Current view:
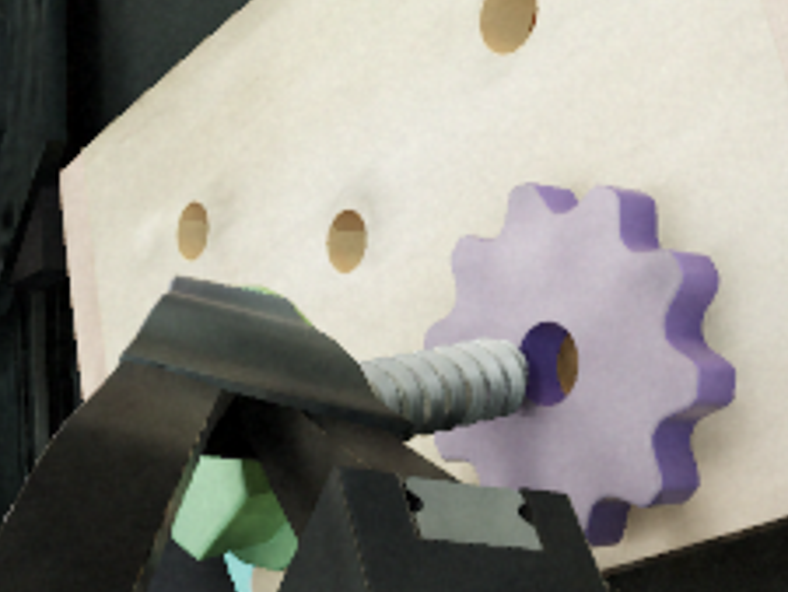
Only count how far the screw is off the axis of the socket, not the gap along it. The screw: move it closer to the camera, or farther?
Closer
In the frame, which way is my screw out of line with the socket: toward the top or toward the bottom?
bottom
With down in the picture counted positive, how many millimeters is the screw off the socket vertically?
2 mm
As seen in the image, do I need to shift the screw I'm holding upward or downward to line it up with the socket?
upward
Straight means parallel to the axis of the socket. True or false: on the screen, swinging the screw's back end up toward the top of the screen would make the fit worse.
False
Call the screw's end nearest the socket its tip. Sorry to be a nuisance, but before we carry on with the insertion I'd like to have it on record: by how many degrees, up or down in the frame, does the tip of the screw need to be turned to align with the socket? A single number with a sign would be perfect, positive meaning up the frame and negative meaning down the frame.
-9.2°
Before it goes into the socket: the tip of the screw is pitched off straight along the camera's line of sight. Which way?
Away from the lens
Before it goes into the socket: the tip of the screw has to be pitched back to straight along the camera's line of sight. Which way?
Toward the lens
